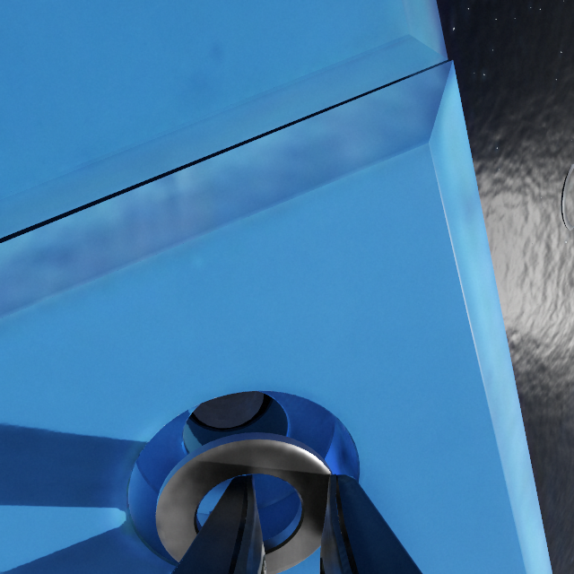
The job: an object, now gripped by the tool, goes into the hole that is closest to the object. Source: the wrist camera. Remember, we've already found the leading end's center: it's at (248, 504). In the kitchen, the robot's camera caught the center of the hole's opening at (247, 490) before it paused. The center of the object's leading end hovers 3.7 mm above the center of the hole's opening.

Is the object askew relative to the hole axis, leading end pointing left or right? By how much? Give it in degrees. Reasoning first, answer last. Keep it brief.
Leading end at (248, 504)
10 mm back along its center line: (254, 553)
If it were straight, that would be at (257, 553)
The difference has a component of 3.8 px left
At about 6.71 px/mm, that's 3.8 / 6.71 = 0.6 mm
Its rear end leans asin(0.6 / 10) = 3° that way, so its leading end points right
Answer: Right, 3°

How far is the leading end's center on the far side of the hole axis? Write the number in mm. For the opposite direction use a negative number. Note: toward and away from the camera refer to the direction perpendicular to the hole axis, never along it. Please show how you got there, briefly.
Leading end at (248, 504), hole at (247, 490)
Gap along the axis ≈ 3.7 mm
Pushed straight in, it lands at (245, 488)
Its miss has a component of 2.1 px to the near side
Scale that way ≈ 4.42 px/mm
Offset = 2.1 / 4.42 = 0.5 mm
Answer: -0.5

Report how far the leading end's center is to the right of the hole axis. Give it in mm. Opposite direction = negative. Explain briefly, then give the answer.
Leading end at (248, 504), hole at (247, 490)
Gap along the axis ≈ 3.7 mm
Pushed straight in, it lands at (245, 488)
Its miss has a component of 2.1 px left
Scale that way ≈ 5.85 px/mm
Offset = 2.1 / 5.85 = 0.4 mm
Answer: -0.4

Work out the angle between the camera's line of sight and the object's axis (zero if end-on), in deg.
44°

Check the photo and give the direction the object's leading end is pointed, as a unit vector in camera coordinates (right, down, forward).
[-0.15, -0.39, 0.91]

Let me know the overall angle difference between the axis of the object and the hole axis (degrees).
3°
